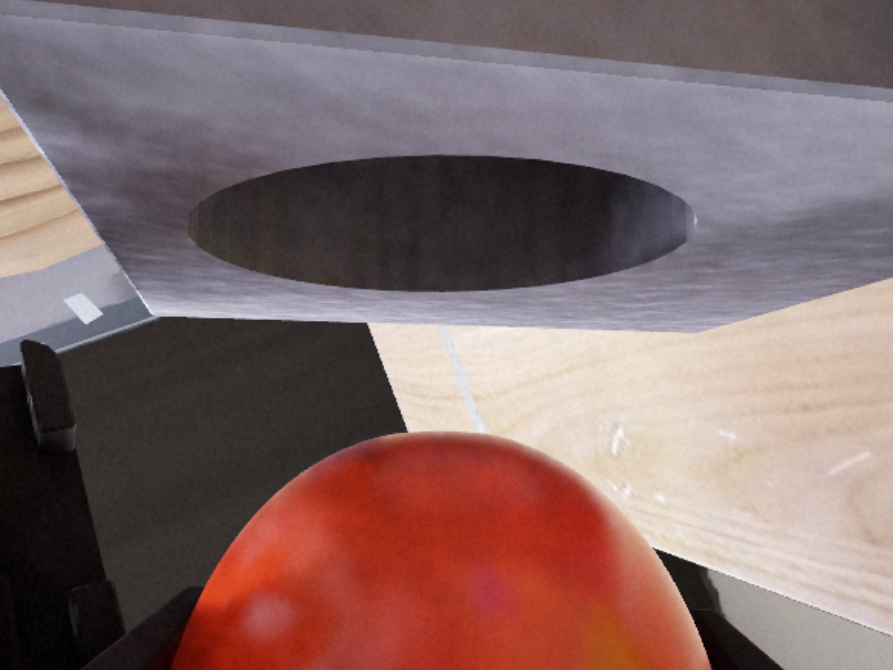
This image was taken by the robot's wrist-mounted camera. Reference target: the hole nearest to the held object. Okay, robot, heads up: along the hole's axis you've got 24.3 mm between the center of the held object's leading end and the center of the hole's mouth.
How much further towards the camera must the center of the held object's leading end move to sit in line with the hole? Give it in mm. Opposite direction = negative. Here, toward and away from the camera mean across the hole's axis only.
-8.8
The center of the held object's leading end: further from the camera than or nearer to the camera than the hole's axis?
Nearer
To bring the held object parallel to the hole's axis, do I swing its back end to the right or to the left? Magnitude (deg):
0°
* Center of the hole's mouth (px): (439, 243)
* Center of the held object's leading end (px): (440, 430)
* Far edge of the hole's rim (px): (439, 292)
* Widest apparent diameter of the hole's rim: 511 px
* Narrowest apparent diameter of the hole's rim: 136 px
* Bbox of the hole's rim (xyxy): [185, 155, 695, 291]
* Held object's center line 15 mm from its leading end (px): (440, 566)
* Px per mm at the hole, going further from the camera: 2.0
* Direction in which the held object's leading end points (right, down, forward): [0.00, -0.98, 0.17]
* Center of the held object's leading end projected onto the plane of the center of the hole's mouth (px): (439, 224)
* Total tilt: 0°
